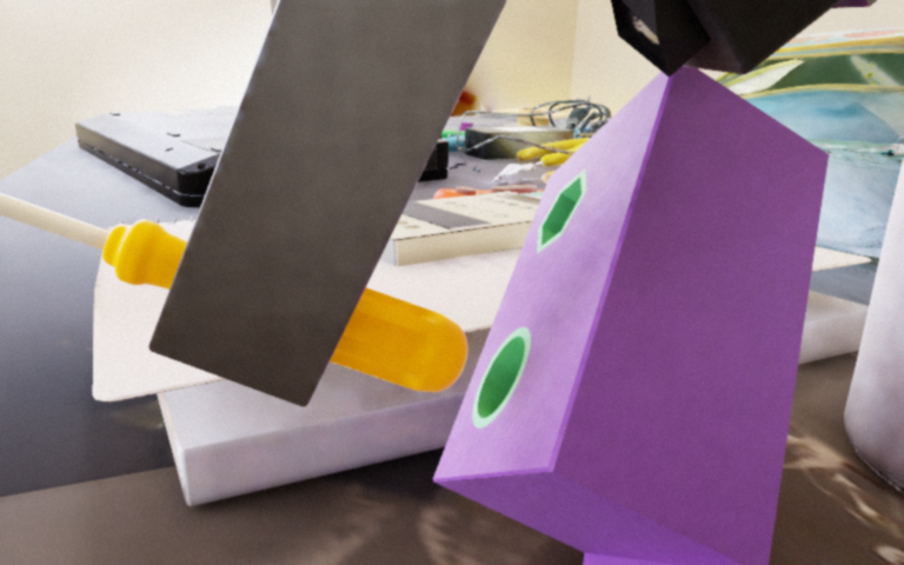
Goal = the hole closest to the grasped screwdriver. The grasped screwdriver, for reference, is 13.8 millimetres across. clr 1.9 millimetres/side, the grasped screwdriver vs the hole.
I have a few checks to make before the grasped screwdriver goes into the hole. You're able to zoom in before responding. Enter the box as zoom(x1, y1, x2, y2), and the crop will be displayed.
zoom(300, 230, 620, 550)
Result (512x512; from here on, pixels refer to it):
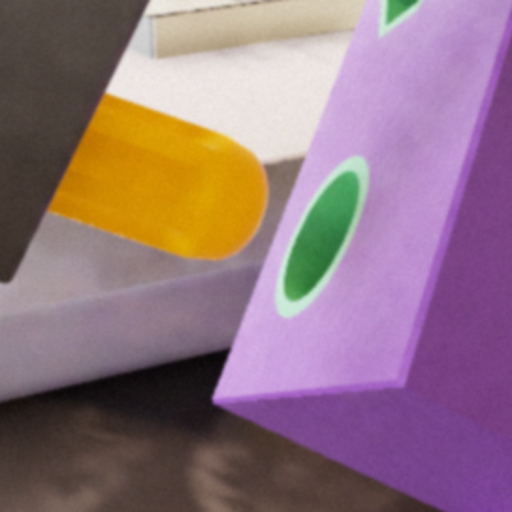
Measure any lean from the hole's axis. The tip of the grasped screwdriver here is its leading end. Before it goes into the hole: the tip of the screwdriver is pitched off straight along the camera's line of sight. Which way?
Away from the lens
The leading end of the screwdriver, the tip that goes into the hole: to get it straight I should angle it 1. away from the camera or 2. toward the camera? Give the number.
2
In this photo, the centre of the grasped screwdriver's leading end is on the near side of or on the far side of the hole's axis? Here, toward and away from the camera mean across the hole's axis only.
near side
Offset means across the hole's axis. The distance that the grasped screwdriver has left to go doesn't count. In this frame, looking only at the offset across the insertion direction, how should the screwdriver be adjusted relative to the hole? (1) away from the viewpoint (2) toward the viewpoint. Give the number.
1
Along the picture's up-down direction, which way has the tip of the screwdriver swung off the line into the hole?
Upward
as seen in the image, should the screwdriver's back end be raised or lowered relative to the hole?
it should be raised.
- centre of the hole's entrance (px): (320, 235)
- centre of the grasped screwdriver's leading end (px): (255, 213)
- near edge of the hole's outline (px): (341, 245)
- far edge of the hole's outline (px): (301, 225)
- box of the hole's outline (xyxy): [283, 170, 359, 301]
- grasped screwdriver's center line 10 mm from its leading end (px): (170, 183)
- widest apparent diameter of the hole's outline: 144 px
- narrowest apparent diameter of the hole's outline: 44 px
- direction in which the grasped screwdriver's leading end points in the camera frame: [0.91, 0.34, 0.22]
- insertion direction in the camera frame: [0.87, 0.46, 0.18]
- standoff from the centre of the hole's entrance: 11.5 mm
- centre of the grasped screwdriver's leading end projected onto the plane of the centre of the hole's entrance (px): (345, 259)
